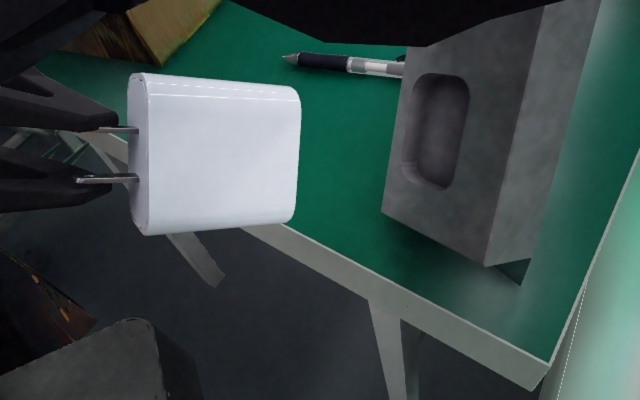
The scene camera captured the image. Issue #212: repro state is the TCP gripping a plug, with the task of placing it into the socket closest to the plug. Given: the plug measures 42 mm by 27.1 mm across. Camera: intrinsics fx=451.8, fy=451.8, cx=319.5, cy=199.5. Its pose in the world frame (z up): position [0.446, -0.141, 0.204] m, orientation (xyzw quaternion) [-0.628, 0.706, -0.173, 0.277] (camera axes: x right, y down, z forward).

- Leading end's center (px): [279, 154]
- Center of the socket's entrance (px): [431, 132]
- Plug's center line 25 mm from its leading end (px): [201, 154]
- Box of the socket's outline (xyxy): [397, 71, 474, 197]
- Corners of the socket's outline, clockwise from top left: [415, 71], [474, 77], [449, 197], [397, 176]
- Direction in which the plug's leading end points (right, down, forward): [0.84, -0.06, 0.54]
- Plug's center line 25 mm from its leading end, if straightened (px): [201, 154]
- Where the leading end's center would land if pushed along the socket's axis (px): [448, 153]
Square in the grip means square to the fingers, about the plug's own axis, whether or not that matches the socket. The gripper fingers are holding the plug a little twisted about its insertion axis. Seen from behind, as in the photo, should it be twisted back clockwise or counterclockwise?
Clockwise
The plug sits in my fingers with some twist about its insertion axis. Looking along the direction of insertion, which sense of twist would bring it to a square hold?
Clockwise
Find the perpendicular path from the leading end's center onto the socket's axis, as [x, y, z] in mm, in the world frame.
[12.3, 4.2, 1.0]
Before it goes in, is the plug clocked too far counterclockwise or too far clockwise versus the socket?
counterclockwise
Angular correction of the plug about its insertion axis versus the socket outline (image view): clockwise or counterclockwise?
clockwise
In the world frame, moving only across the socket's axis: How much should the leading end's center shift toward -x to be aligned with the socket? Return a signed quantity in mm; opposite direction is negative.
-12.3
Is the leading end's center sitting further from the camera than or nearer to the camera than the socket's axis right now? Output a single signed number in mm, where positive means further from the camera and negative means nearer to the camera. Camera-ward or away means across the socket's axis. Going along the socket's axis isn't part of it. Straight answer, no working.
-9.8
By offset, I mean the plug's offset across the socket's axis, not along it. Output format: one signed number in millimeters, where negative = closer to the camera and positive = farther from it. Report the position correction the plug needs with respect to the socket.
9.8
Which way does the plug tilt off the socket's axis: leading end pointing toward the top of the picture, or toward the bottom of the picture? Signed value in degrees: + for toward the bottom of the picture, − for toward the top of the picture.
0.2
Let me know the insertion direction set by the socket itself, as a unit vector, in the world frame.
[0.31, -0.79, -0.53]
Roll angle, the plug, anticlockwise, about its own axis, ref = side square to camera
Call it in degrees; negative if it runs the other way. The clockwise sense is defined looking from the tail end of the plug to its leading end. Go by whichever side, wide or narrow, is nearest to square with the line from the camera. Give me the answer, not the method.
-8.0
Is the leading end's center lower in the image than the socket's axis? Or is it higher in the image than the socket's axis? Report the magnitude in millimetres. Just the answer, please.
8.6 mm lower
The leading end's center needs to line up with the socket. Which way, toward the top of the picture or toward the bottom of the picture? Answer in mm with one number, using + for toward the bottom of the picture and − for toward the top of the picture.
-8.6
